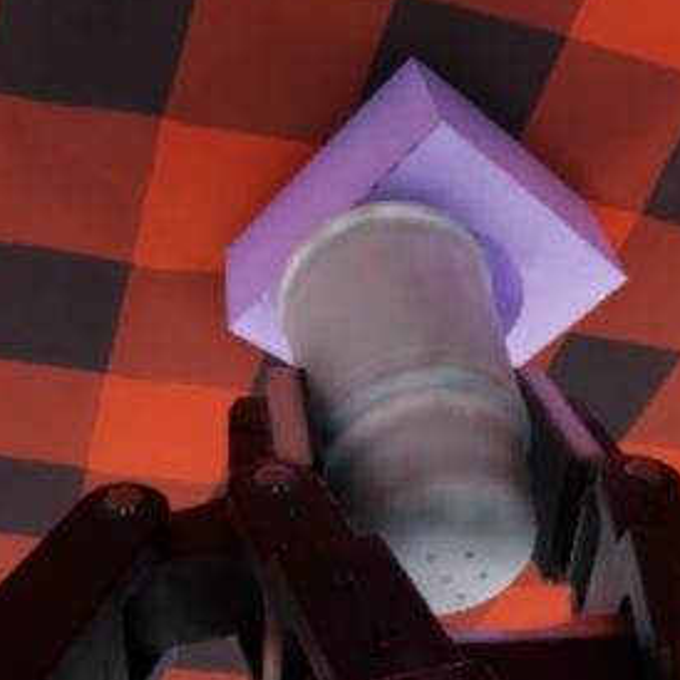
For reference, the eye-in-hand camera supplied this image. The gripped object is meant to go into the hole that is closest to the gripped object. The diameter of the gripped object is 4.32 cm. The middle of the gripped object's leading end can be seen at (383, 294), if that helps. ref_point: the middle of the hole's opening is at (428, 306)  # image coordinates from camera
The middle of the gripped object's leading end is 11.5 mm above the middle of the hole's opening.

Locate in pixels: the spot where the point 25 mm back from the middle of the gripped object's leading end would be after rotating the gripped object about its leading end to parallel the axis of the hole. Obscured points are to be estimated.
(403, 381)
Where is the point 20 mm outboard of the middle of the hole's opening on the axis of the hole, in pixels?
(445, 369)
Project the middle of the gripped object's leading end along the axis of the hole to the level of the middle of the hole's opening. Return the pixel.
(375, 259)
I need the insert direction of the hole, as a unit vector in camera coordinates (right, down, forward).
[0.01, -0.71, 0.70]
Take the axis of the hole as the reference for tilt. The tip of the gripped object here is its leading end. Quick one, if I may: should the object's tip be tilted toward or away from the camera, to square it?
Toward
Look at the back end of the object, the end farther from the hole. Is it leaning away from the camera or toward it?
Toward it
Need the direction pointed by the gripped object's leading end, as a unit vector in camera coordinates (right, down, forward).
[0.03, -0.64, 0.76]
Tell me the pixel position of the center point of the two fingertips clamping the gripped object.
(402, 410)
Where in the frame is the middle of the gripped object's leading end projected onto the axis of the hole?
(438, 341)
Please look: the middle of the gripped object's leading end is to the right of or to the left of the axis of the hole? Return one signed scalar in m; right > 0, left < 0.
-0.0085
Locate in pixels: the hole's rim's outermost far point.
(444, 375)
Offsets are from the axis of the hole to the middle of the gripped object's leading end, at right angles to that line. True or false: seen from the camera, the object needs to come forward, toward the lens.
False
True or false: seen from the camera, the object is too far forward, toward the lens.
True
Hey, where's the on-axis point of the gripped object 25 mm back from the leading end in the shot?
(402, 371)
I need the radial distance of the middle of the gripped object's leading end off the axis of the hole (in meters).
0.0184 m
